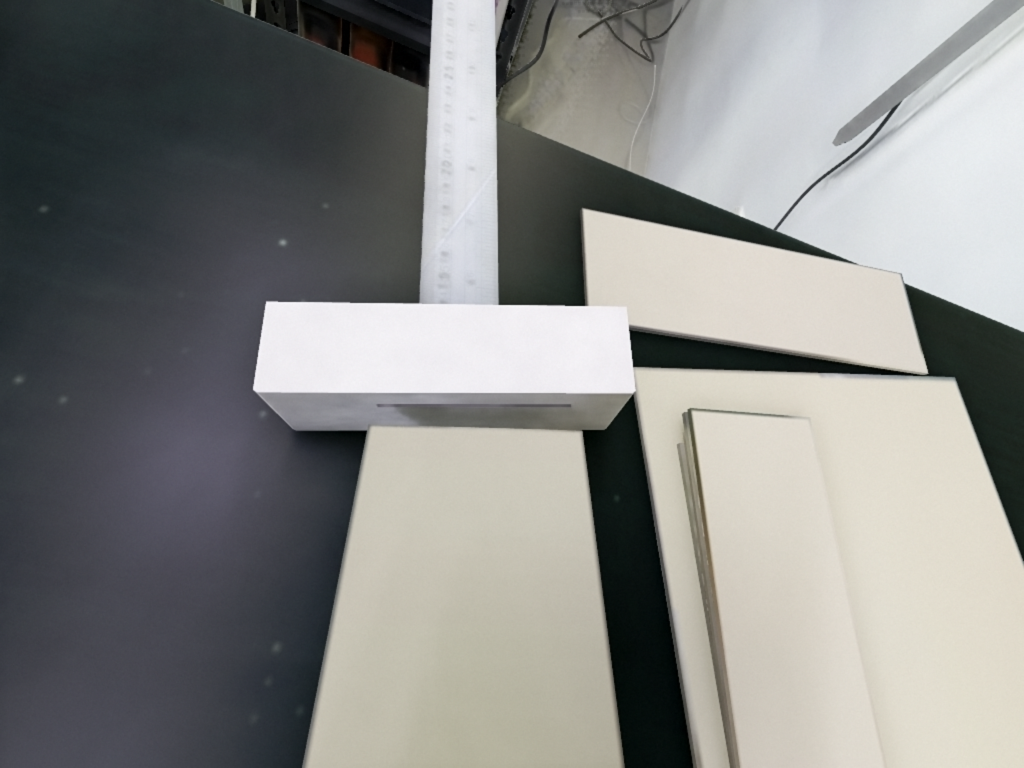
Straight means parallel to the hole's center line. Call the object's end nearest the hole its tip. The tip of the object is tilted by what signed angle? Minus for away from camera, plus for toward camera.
-21°
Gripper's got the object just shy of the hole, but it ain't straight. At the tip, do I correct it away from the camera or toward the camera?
Toward
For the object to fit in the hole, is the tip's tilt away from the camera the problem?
Yes
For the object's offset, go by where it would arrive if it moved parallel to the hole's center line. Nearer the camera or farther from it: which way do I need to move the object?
Farther from it.
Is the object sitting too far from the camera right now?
No
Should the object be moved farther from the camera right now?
Yes
